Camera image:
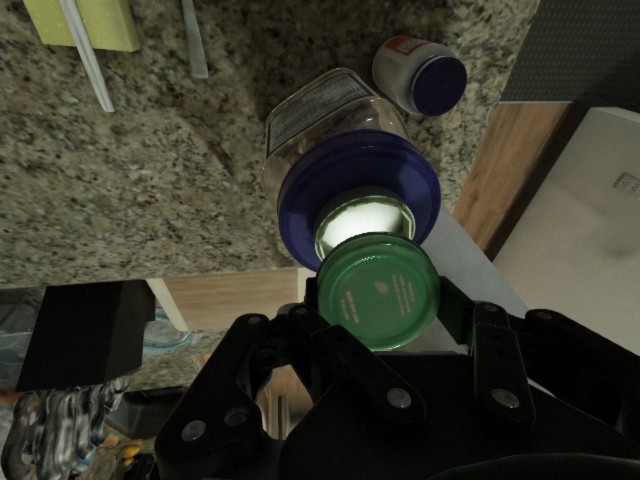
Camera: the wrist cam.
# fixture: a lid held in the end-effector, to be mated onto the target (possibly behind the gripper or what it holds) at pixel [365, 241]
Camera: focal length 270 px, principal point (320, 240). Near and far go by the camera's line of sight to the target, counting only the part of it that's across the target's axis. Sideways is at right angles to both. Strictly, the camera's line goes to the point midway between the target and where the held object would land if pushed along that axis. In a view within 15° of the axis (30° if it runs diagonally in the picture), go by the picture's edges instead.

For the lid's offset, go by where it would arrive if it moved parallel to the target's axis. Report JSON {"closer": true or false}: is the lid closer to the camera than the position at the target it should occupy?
{"closer": false}
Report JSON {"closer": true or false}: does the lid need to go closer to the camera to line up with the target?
{"closer": true}
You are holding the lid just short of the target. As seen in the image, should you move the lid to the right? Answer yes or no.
Yes
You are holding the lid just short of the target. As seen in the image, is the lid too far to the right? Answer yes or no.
No
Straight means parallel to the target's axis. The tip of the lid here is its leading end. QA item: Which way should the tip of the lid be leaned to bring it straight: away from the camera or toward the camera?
The tip should be leaned 23° toward the camera.
